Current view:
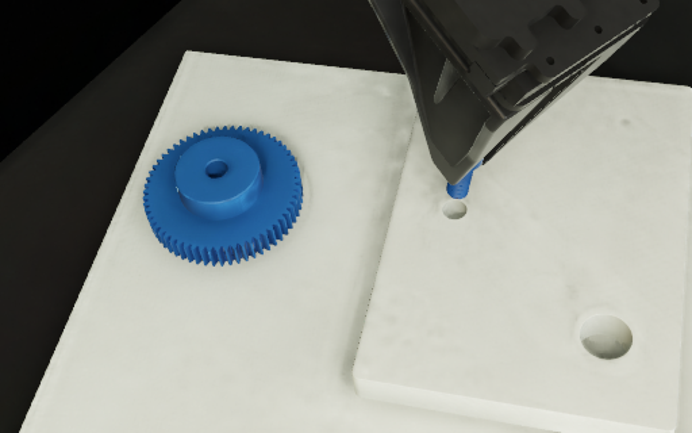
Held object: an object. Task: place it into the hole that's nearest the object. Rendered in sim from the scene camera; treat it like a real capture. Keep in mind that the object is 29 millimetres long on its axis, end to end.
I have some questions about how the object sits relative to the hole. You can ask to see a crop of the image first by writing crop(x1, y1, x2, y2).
crop(400, 120, 540, 260)
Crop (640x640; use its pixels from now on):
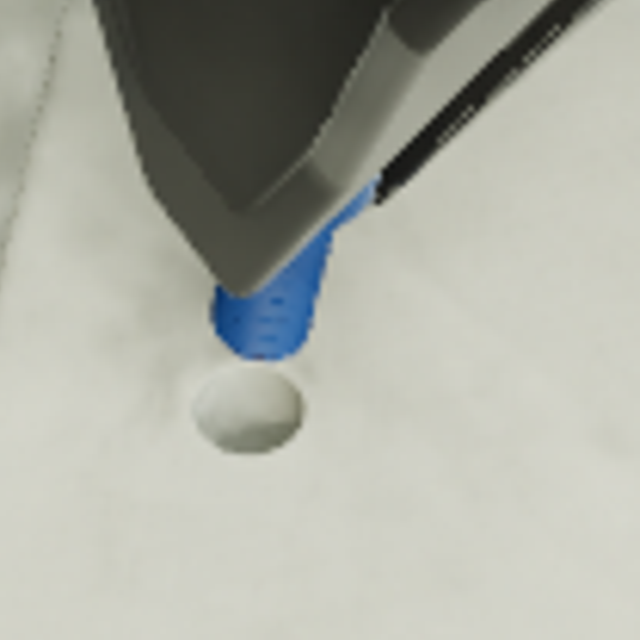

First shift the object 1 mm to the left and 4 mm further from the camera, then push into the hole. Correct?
Not yet. That move goes the wrong way. Swing the object's top 7.6 degrees to the left and 2.1 degrees further from the camera, pivoting on its leading end. Shift the object 1 mm to the left and 4 mm nearer to the camera. Then guide it straight in.

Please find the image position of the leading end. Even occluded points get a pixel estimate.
(259, 323)

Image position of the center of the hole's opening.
(248, 408)

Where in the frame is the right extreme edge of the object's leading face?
(309, 327)

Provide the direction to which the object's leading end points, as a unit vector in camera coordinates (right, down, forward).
[-0.05, 0.55, 0.83]

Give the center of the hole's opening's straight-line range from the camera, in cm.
38.9 cm

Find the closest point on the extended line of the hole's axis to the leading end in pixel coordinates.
(248, 362)

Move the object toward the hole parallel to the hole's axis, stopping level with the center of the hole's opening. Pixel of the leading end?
(258, 370)

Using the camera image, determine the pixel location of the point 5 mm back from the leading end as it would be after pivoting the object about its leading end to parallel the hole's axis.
(259, 285)
